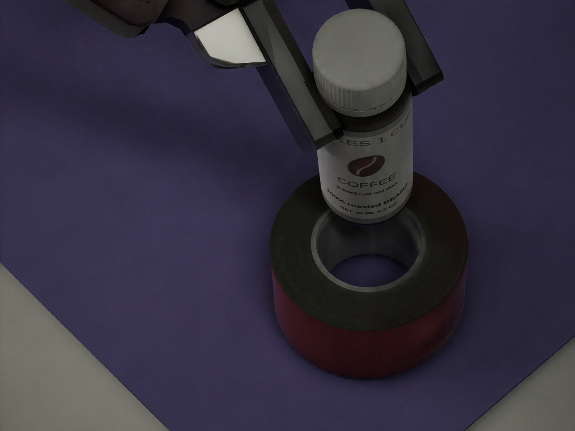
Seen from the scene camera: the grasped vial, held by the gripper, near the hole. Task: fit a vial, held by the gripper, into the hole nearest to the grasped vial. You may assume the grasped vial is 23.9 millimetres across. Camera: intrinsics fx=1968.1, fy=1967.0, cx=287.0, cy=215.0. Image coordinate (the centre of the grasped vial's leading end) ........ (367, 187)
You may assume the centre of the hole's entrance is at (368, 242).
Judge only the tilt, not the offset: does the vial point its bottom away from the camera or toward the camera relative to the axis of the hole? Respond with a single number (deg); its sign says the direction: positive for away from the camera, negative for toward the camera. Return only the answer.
11
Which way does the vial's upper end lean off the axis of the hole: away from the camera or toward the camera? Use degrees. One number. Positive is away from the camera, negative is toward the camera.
-11
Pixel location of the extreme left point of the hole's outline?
(316, 243)
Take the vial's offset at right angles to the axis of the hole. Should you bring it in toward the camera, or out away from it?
In toward the camera
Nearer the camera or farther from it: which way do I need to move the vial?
Nearer the camera.
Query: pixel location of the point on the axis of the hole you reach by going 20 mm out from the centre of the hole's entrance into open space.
(367, 198)
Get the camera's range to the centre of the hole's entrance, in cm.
51.0 cm
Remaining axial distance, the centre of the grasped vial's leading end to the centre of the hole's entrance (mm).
4.2 mm
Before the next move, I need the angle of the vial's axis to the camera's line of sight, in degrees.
24 degrees
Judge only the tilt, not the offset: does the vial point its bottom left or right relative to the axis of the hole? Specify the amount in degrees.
Right, 1 degree
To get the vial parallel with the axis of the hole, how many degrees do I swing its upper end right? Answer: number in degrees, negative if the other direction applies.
1
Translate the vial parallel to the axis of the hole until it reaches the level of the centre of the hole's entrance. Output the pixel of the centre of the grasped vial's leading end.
(367, 196)
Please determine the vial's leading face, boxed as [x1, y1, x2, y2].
[322, 146, 411, 228]
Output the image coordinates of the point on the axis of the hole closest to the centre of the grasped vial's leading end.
(368, 233)
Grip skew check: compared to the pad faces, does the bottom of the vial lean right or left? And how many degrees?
0 degrees
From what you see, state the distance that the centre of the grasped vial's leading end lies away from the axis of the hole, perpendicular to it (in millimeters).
14.4 mm
